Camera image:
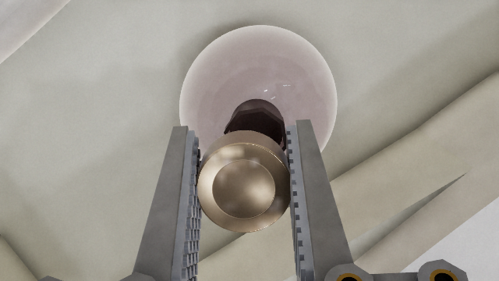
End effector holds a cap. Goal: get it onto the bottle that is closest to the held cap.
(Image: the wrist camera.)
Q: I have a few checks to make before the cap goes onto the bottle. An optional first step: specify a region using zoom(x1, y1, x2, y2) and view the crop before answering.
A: zoom(170, 60, 350, 240)
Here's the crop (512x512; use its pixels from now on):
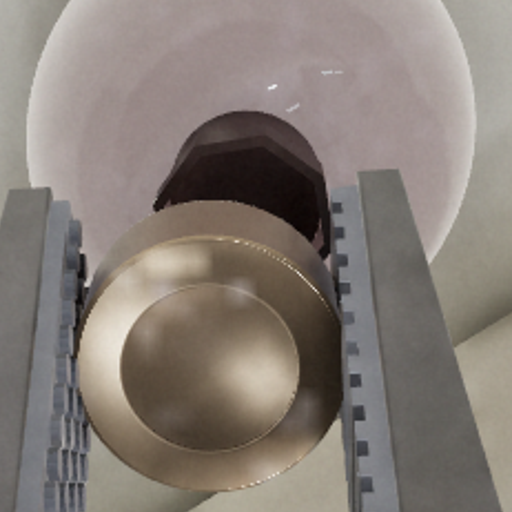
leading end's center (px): (212, 321)
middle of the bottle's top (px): (243, 225)
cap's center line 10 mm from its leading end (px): (210, 354)
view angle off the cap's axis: 21°
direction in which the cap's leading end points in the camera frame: [0.01, -0.29, 0.96]
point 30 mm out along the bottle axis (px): (239, 285)

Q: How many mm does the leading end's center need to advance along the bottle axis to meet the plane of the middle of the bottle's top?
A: Unclear when looking along the axis: probably 14 to 34 mm. A side view would help.
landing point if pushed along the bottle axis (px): (218, 272)

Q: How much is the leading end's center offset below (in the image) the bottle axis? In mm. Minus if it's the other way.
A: 6.3

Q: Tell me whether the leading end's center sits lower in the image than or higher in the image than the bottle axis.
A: lower

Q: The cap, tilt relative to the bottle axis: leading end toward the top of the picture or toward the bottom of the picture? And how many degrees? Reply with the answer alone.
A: 4° up
